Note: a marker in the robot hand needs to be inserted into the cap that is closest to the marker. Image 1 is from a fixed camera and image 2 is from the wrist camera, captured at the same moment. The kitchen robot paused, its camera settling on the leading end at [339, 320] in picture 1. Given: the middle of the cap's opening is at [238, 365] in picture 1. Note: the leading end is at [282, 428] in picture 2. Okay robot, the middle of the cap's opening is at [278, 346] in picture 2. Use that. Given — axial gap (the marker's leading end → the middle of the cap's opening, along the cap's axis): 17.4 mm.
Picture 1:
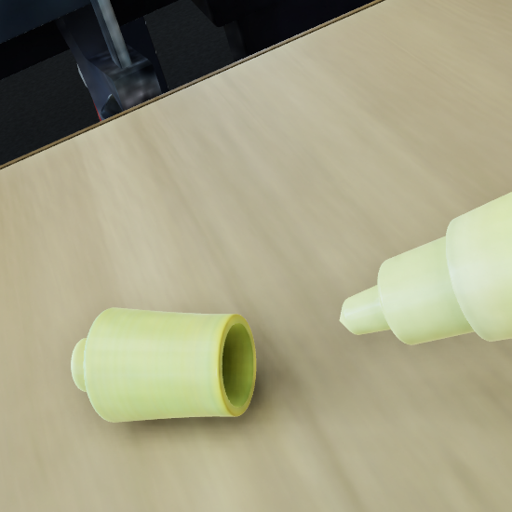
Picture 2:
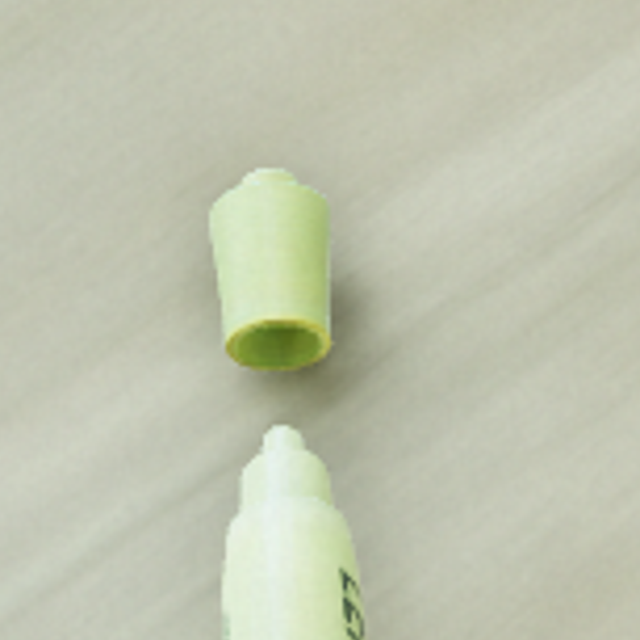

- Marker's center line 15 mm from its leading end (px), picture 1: [442, 289]
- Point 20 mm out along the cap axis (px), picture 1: [369, 365]
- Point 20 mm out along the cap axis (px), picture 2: [286, 471]
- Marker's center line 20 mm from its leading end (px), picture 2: [288, 540]
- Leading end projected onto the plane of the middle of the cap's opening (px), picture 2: [275, 316]
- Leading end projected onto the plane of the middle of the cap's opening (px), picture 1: [222, 323]
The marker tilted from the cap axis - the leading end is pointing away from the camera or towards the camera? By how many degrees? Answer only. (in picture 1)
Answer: 13° away
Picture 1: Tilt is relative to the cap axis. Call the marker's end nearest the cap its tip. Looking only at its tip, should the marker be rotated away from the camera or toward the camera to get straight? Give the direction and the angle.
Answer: Toward the camera, 13°
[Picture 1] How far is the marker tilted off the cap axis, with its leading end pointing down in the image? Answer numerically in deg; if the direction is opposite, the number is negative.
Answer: 14
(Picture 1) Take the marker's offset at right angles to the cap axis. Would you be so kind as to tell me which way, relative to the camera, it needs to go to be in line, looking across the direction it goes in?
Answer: Away from the camera
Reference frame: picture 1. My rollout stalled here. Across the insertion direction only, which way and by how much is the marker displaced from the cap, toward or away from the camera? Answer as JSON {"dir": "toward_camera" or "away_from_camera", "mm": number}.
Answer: {"dir": "toward_camera", "mm": 6.0}
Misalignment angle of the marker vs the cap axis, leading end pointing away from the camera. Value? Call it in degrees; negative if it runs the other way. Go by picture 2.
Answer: 19
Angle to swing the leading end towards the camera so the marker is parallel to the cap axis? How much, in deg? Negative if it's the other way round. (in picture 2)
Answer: 19
